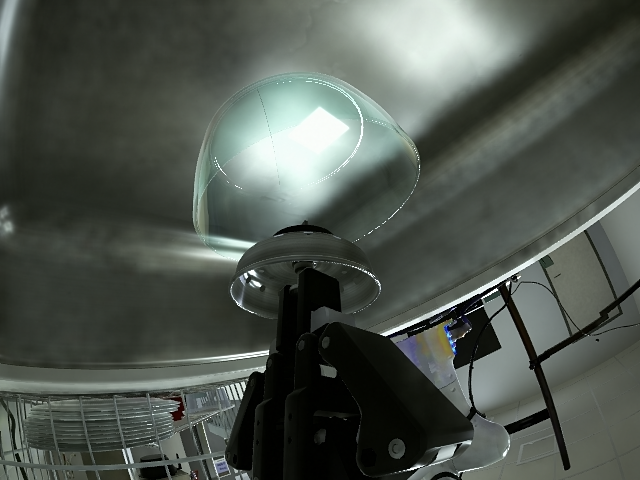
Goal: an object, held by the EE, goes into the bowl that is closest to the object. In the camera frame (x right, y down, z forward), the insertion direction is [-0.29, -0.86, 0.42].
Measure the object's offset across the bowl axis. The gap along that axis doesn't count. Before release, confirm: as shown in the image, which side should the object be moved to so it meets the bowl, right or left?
Right
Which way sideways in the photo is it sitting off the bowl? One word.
left
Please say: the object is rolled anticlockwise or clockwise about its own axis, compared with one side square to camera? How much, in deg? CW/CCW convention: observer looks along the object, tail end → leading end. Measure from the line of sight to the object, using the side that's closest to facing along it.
Hard to tell from this view: somewhere between 48° clockwise and 11° clockwise. I'd look again from closer, or from another side.
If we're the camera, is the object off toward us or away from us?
toward us
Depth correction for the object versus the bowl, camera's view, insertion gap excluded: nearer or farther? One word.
farther
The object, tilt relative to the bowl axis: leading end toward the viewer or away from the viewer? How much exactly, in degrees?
away, 10°
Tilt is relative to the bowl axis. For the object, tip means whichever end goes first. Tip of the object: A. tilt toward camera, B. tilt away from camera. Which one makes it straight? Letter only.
A
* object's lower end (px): (303, 224)
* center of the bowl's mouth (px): (313, 211)
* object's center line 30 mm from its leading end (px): (304, 266)
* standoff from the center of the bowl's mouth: 8 mm
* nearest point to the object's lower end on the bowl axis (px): (317, 221)
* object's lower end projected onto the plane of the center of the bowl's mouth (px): (300, 213)
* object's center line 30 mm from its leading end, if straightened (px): (317, 267)
